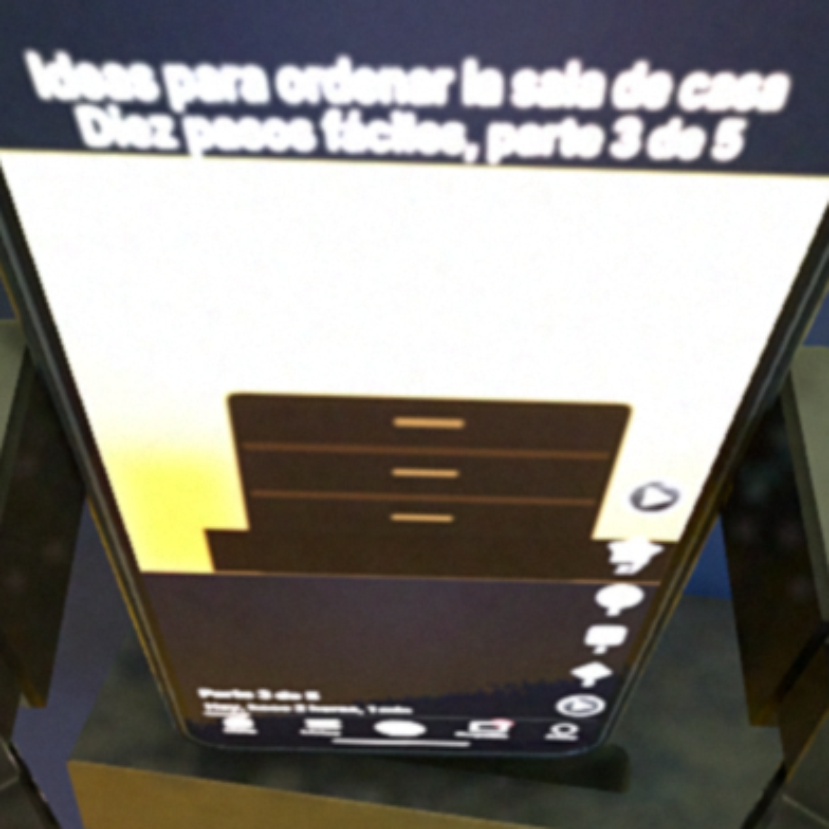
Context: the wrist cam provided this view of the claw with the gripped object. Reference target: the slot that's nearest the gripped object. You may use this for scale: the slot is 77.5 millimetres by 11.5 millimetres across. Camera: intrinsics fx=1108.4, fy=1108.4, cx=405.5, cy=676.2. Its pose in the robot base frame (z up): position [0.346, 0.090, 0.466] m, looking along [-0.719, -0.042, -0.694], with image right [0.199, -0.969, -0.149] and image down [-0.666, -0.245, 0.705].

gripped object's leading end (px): (392, 732)
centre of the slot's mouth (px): (420, 740)
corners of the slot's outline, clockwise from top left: (223, 689), (630, 746), (630, 794), (206, 734)
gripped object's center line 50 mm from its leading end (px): (399, 589)
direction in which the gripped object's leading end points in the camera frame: [-0.03, 0.45, 0.89]
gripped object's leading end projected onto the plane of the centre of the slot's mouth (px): (392, 739)
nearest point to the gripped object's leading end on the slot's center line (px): (421, 733)
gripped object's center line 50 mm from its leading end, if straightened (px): (404, 513)

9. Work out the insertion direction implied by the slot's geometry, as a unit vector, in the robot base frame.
[-0.99, -0.16, 0.00]

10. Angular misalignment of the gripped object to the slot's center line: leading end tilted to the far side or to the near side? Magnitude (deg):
far side, 17°

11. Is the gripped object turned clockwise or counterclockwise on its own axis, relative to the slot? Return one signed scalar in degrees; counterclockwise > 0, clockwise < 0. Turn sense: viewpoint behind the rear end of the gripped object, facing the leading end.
8

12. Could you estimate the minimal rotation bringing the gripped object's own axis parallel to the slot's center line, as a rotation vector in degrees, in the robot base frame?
[-3, 17, 2]

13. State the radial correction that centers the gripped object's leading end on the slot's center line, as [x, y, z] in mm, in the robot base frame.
[0.8, -5.1, -0.8]

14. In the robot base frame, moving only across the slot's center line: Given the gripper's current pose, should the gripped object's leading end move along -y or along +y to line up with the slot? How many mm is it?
-y, 5.1 mm
